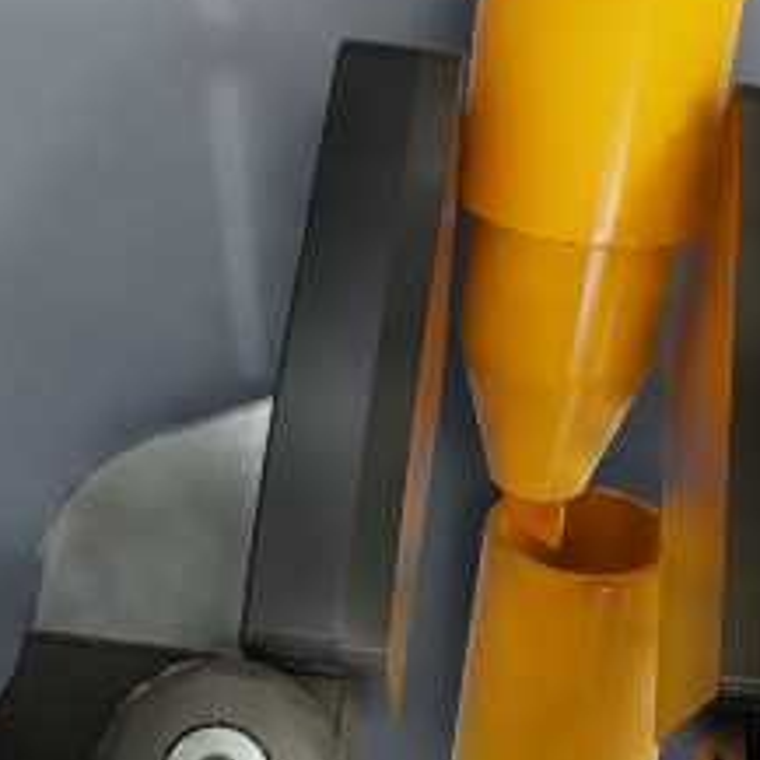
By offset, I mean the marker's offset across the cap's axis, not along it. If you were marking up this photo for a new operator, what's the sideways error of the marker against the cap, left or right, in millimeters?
Left, 3.7 mm

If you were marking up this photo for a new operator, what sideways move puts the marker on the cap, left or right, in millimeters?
Right, 3.7 mm

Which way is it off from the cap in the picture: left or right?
Left

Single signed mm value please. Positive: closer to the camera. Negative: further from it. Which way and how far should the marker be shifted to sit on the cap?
-6.3

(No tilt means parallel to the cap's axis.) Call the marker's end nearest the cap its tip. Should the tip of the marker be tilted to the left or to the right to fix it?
The tip should be tilted to the right.

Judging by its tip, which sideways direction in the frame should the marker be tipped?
Right

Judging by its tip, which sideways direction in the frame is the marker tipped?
Left
